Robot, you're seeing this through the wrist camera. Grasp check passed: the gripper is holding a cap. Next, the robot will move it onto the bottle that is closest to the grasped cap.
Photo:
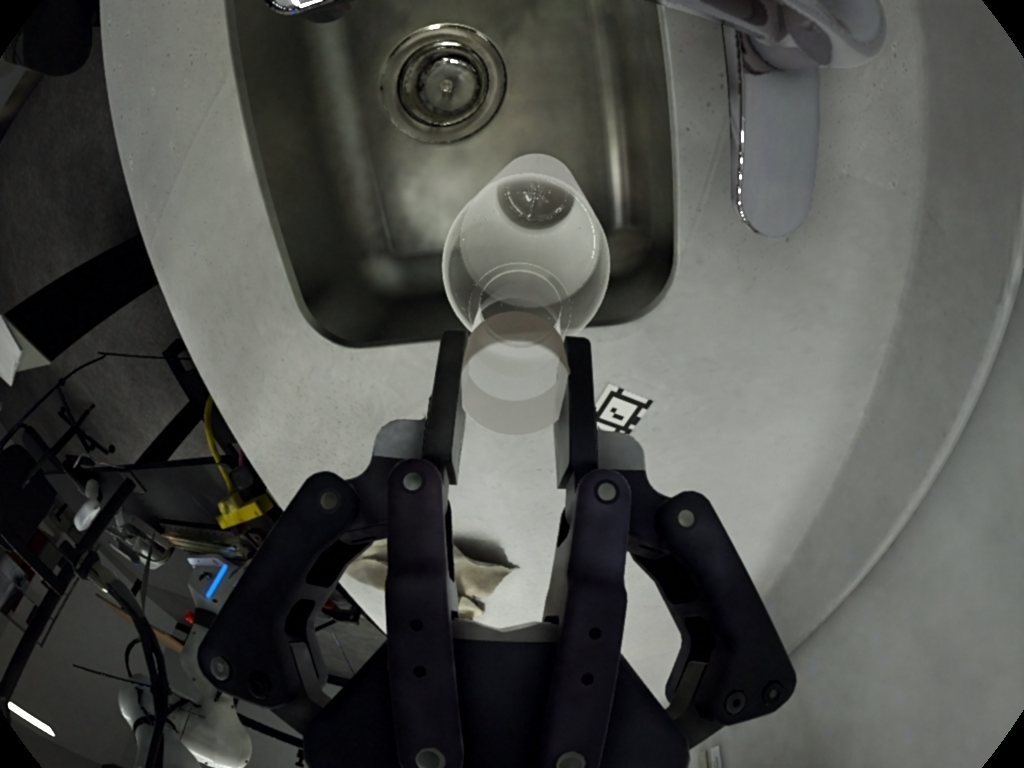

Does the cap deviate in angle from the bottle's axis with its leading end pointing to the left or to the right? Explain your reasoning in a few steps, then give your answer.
Leading end at (515, 358)
10 mm back along its center line: (515, 376)
If it were straight, that would be at (512, 377)
The difference has a component of 2.5 px to the right
At about 3.71 px/mm, that's 2.5 / 3.71 = 0.7 mm
Its tail end leans asin(0.7 / 10) = 4° that way, so its leading end points to the left
So: left

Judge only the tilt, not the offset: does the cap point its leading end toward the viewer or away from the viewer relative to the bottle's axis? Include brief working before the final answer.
Leading end at (515, 358)
10 mm back along its center line: (515, 376)
If it were straight, that would be at (512, 377)
The difference has a component of 1.5 px toward the viewer
At about 3.09 px/mm, that's 1.5 / 3.09 = 0.5 mm
Its tail end leans asin(0.5 / 10) = 3° that way, so its leading end points away from the viewer
So: away

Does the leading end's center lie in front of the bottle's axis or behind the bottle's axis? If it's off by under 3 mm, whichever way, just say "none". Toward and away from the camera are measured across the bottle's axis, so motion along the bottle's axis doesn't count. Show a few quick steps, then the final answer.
Leading end at (515, 358), bottle at (519, 313)
Gap along the axis ≈ 18.4 mm
Pushed straight on, it lands at (519, 329)
Its miss has a component of 16.0 px away from the viewer
Scale that way ≈ 2.76 px/mm
Offset = 16.0 / 2.76 = 5.8 mm
So: behind

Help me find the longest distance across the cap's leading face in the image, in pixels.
102

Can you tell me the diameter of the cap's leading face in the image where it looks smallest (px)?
89

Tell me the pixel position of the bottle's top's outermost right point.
(570, 321)

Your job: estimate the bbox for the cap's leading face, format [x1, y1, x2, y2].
[464, 311, 565, 400]

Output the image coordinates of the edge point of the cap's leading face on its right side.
(565, 364)

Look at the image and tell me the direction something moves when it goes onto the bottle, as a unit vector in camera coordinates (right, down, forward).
[0.08, -0.57, 0.82]

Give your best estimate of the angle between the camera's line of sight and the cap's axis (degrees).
29

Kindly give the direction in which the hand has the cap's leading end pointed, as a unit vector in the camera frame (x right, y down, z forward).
[0.00, -0.53, 0.85]
